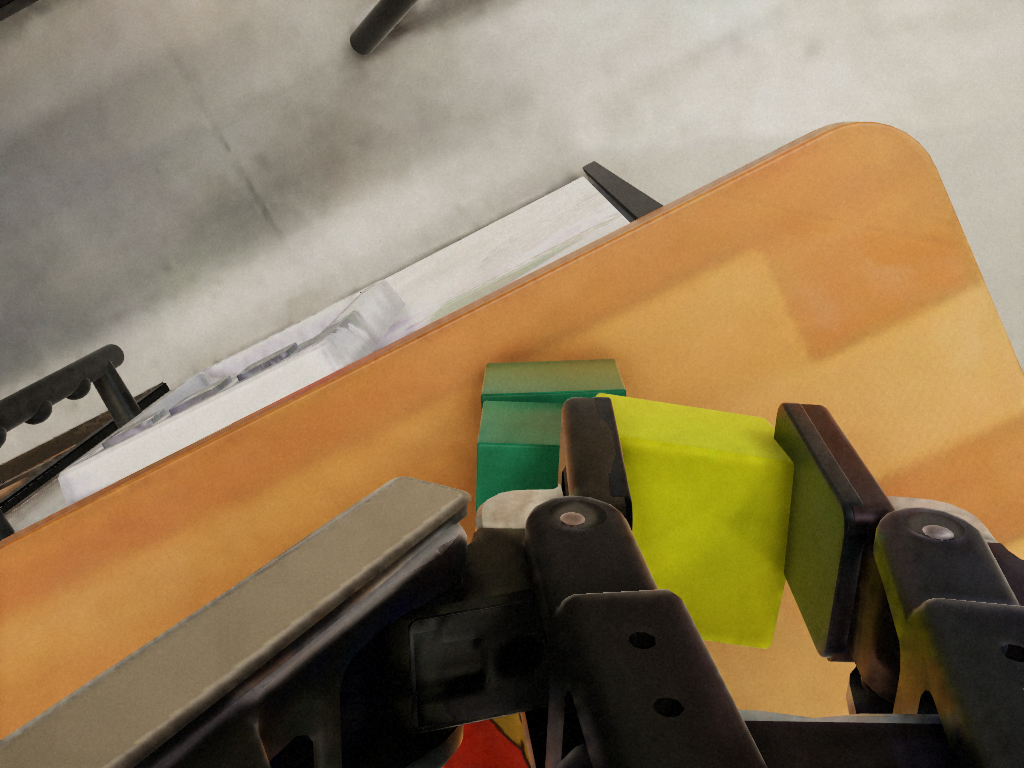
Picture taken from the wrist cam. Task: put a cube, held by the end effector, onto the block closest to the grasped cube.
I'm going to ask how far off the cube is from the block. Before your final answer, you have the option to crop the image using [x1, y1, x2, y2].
[370, 208, 930, 768]
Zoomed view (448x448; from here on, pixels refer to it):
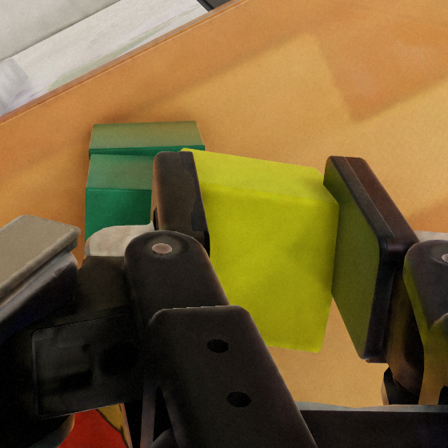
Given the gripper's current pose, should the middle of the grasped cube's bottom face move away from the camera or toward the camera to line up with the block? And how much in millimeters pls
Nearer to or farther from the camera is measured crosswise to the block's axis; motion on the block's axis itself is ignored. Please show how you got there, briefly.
Leading end at (237, 223), block at (149, 253)
Gap along the axis ≈ 8.0 mm
Pushed straight on, it lands at (232, 211)
Its miss has a component of 24.8 px toward the camera
Scale that way ≈ 4.29 px/mm
Offset = 24.8 / 4.29 = 5.8 mm
Answer: Away, 5.8 mm
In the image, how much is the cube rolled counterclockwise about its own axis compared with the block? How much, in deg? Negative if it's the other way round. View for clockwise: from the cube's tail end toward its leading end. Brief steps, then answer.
Across its leading end, its midline runs from (168, 212) to (305, 233)
Matched to the block, that would run from (167, 221) to (306, 225)
So it's rolled about 7° clockwise
Answer: -7
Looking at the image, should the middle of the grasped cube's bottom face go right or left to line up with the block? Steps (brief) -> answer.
Leading end at (237, 223), block at (149, 253)
Gap along the axis ≈ 8.0 mm
Pushed straight on, it lands at (232, 211)
Its miss has a component of 89.7 px right
Scale that way ≈ 4.54 px/mm
Offset = 89.7 / 4.54 = 19.8 mm
Answer: Left
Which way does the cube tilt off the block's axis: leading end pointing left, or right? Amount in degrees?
Left, 1 degree
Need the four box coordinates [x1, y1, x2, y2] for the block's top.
[82, 187, 220, 316]
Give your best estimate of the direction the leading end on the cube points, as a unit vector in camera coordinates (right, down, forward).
[0.00, -0.23, 0.97]
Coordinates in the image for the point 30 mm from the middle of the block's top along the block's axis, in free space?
(154, 310)
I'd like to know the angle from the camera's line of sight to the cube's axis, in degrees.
20 degrees
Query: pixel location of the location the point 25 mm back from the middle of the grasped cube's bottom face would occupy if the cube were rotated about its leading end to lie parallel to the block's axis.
(253, 267)
